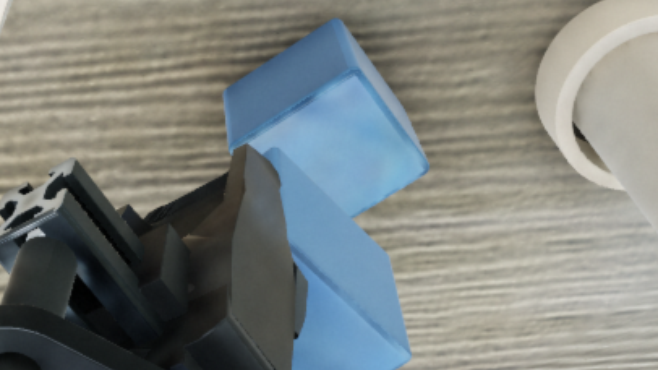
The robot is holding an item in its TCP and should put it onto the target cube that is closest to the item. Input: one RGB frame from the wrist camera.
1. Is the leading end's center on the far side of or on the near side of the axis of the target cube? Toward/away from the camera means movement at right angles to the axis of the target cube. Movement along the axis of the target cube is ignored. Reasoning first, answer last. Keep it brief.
Leading end at (265, 250), target cube at (330, 160)
Gap along the axis ≈ 38.0 mm
Pushed straight on, it lands at (250, 148)
Its miss has a component of 29.2 px to the near side
Scale that way ≈ 4.47 px/mm
Offset = 29.2 / 4.47 = 6.5 mm
Answer: near side

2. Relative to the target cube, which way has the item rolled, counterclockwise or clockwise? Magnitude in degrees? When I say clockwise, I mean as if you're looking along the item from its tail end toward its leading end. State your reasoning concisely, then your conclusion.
Across its leading end, its midline runs from (199, 298) to (336, 199)
Matched to the target cube, that would run from (193, 292) to (342, 206)
So it's rolled about 6° counterclockwise
Answer: counterclockwise, 6°

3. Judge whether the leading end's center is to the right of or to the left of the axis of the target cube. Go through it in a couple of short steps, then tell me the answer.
Leading end at (265, 250), target cube at (330, 160)
Gap along the axis ≈ 38.0 mm
Pushed straight on, it lands at (250, 148)
Its miss has a component of 75.5 px left
Scale that way ≈ 5.06 px/mm
Offset = 75.5 / 5.06 = 14.9 mm
Answer: left
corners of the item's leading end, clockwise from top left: (139, 245), (277, 139), (391, 256), (255, 349)
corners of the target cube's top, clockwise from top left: (225, 149), (357, 63), (434, 171), (306, 250)
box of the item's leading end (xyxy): [139, 139, 391, 349]
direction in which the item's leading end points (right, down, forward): [0.02, -0.51, 0.86]
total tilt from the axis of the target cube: 3°
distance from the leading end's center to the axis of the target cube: 16.3 mm
